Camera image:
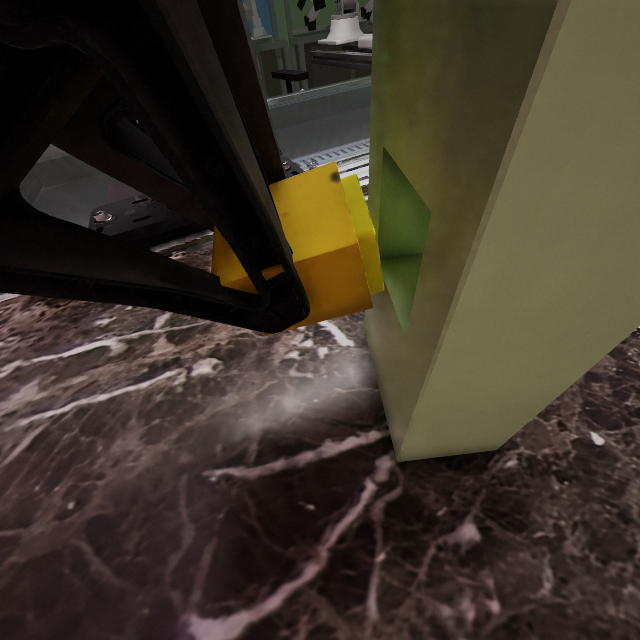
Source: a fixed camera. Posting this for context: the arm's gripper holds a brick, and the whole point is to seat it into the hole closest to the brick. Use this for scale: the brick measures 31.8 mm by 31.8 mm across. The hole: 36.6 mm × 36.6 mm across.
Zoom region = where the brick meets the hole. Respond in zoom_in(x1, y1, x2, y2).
zoom_in(170, 70, 550, 450)
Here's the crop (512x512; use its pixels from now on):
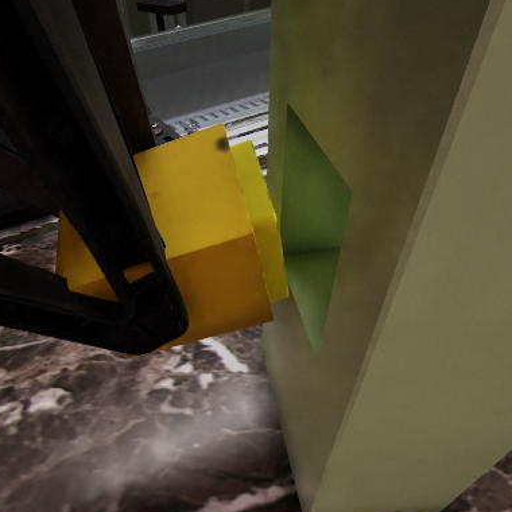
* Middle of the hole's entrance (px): (302, 234)
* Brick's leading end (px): (271, 222)
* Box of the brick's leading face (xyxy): [249, 132, 290, 302]
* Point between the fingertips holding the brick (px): (158, 280)
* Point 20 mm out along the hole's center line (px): (203, 247)
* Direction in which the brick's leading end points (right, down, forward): [0.95, -0.25, -0.18]
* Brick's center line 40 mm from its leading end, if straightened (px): (93, 246)
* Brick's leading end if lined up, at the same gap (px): (281, 237)
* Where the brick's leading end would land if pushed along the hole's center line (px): (290, 219)

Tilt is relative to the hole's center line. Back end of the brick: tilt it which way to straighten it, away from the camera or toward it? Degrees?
Toward the camera, 7°

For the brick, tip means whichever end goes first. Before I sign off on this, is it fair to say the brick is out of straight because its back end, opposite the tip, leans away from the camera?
Yes

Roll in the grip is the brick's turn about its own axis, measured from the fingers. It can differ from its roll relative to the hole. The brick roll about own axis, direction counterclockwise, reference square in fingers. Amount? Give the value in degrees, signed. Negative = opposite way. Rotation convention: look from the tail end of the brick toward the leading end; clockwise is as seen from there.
-13

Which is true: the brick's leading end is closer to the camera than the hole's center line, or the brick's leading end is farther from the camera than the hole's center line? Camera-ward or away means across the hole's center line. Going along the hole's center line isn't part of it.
Farther

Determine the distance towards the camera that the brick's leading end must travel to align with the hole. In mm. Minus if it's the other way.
9

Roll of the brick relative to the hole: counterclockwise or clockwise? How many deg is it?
Clockwise, 14 degrees

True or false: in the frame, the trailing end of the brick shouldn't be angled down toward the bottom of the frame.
True
